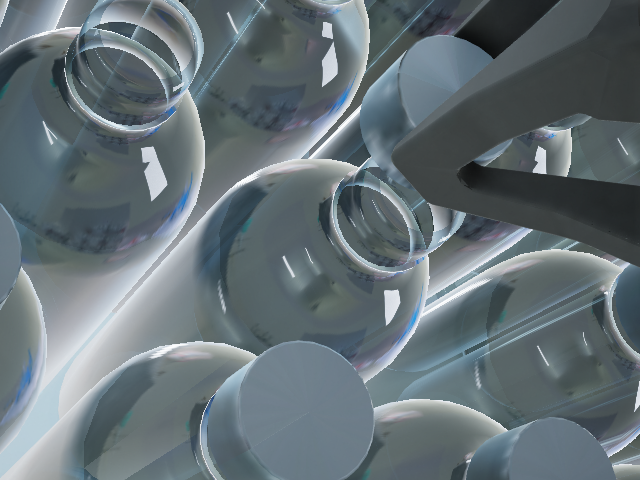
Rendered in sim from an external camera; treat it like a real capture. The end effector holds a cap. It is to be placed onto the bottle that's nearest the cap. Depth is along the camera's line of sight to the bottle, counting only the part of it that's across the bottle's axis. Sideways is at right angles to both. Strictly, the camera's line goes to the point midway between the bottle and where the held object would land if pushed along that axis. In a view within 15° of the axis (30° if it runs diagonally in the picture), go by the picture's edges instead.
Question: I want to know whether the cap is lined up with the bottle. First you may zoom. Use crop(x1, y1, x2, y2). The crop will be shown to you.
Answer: crop(290, 20, 550, 280)
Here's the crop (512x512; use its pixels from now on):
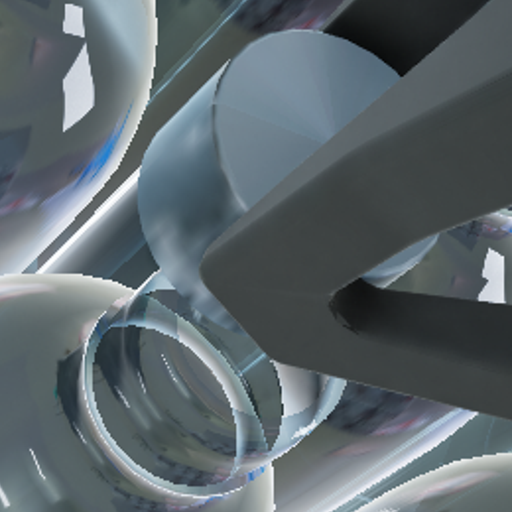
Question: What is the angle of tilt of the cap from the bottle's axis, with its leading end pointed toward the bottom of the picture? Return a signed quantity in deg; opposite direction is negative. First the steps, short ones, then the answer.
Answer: Leading end at (254,221)
10 mm back along its center line: (301,179)
If it were straight, that would be at (301,179)
The difference has a component of 0.5 px toward the bottom of the picture
At about 9.71 px/mm, that's 0.5 / 9.71 = 0.1 mm
Its rear end leans asin(0.1 / 10) = 1° that way, so its leading end points toward the top of the picture
=> -1
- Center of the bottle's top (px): (255,335)
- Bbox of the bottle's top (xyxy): [157, 234, 349, 437]
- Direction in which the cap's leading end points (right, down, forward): [-0.42, 0.35, 0.84]
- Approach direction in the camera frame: [-0.42, 0.35, 0.84]
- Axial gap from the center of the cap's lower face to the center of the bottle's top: 12.3 mm
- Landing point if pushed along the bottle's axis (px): (199,269)
